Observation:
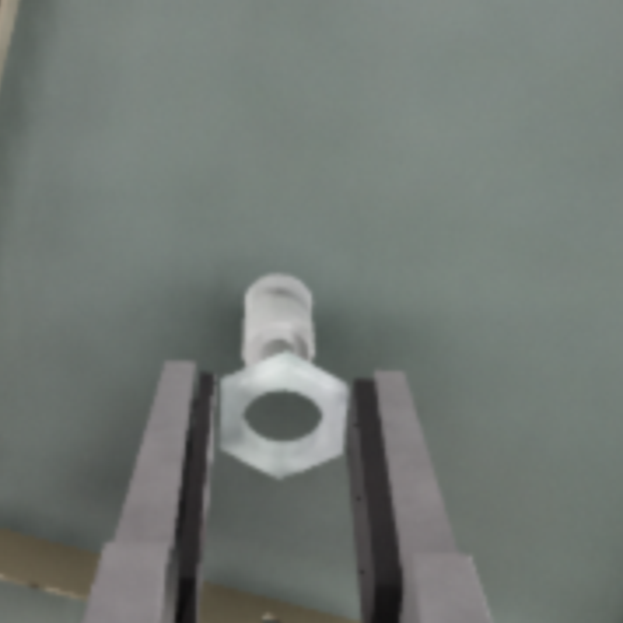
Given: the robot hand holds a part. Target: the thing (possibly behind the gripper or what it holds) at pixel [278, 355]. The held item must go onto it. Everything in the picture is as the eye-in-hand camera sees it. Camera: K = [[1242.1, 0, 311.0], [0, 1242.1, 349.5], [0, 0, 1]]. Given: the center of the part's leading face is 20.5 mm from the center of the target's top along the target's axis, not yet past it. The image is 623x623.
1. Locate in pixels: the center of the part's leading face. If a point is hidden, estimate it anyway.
(283, 409)
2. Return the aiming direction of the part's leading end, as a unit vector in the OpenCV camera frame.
[-0.01, -0.53, 0.85]
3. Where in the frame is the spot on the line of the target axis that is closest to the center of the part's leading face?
(279, 426)
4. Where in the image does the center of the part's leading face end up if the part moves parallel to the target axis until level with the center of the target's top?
(282, 339)
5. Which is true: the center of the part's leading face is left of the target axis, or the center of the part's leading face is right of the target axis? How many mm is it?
Right, 0.6 mm
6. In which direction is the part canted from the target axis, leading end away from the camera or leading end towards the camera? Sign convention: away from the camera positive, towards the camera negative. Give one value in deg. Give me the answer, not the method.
-3
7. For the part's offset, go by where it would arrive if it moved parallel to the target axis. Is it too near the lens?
Yes
